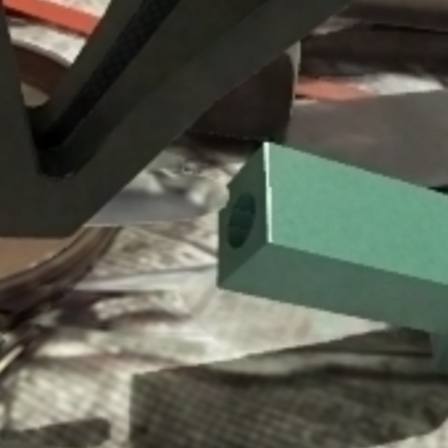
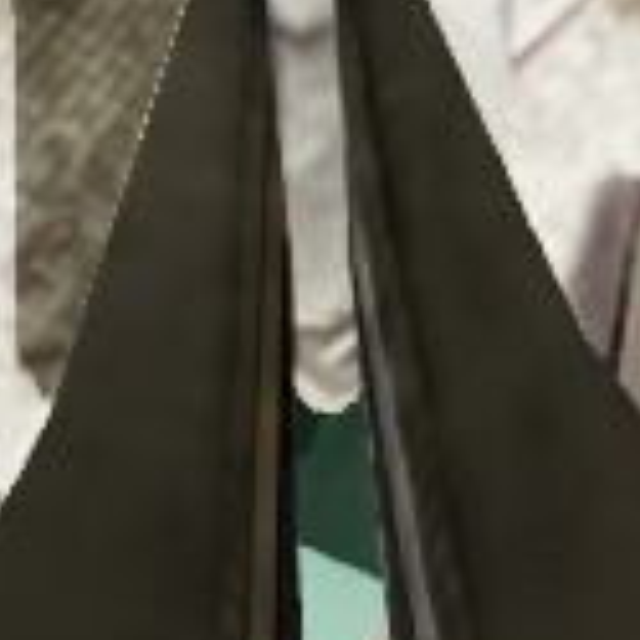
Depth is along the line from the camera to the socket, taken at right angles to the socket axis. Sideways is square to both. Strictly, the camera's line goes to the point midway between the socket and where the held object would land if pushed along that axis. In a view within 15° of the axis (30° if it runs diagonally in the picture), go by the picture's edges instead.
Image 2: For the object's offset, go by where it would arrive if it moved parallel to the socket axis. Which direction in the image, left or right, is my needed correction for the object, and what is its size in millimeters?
Left, 4 mm

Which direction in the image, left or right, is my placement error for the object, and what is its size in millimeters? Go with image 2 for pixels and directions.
Right, 4 mm

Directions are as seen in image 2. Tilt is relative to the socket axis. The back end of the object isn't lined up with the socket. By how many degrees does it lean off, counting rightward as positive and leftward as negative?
-14°

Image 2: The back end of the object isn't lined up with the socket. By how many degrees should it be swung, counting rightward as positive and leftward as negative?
+14°
